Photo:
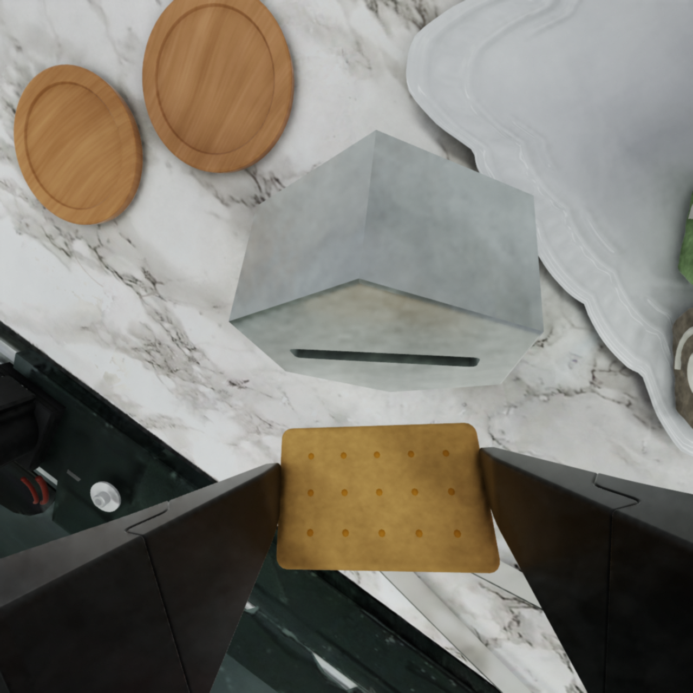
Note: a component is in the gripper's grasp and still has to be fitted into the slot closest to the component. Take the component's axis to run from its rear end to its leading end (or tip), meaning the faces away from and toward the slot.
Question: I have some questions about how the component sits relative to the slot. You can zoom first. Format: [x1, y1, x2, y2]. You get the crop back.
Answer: [200, 280, 590, 670]
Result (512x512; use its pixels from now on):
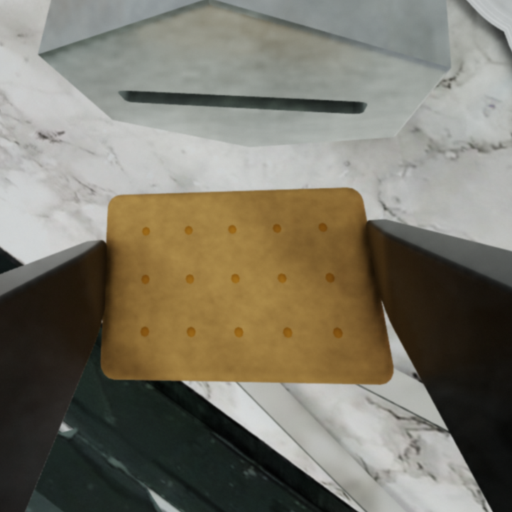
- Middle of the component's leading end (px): x=231, y=193
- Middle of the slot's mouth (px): x=236, y=102
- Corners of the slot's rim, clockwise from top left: x=115, y=90, x=368, y=102, x=362, y=114, x=126, y=102
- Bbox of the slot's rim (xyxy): [115, 90, 368, 114]
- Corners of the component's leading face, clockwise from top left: x=108, y=193, x=359, y=185, x=354, y=192, x=117, y=200
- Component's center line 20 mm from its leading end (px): x=234, y=286
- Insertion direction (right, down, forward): [0.11, -0.94, 0.34]
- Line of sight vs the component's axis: 78°
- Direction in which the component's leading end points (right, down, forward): [0.00, -0.91, 0.42]
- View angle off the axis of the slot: 72°
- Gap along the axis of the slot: 21.5 mm
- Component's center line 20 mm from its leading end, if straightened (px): x=223, y=285
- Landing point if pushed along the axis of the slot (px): x=238, y=105
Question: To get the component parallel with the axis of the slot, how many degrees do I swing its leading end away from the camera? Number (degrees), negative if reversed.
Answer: -5
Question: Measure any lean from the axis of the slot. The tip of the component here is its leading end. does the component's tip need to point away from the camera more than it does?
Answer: no
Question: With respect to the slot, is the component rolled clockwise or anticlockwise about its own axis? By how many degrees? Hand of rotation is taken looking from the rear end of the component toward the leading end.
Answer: 2° clockwise
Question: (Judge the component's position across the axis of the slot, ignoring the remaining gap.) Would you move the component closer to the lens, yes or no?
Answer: Yes
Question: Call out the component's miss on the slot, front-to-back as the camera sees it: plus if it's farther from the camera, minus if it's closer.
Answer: +2.5 mm
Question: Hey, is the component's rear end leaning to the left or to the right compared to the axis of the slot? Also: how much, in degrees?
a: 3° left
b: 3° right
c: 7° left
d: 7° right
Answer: d
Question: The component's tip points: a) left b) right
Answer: a
